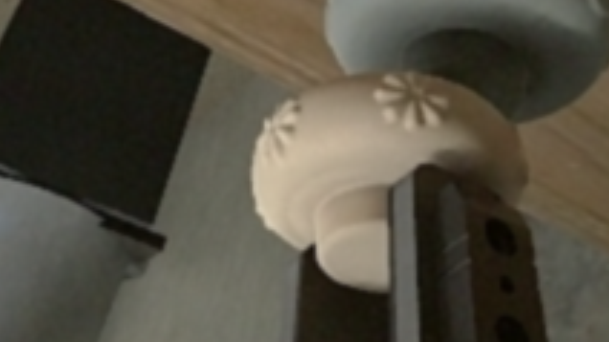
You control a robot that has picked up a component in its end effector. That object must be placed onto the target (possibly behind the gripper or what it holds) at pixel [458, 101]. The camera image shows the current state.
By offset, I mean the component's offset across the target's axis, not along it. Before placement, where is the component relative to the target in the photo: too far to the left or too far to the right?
It's too far to the left.

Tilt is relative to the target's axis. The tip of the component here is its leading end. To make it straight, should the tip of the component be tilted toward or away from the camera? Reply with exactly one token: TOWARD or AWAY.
TOWARD

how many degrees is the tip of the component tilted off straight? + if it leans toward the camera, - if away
-7°

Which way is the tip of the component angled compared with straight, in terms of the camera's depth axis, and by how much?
Away from the camera, 7°

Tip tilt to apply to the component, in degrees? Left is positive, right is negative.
-9°

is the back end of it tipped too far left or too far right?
right

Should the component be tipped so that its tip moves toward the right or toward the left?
Its tip should move toward the right.
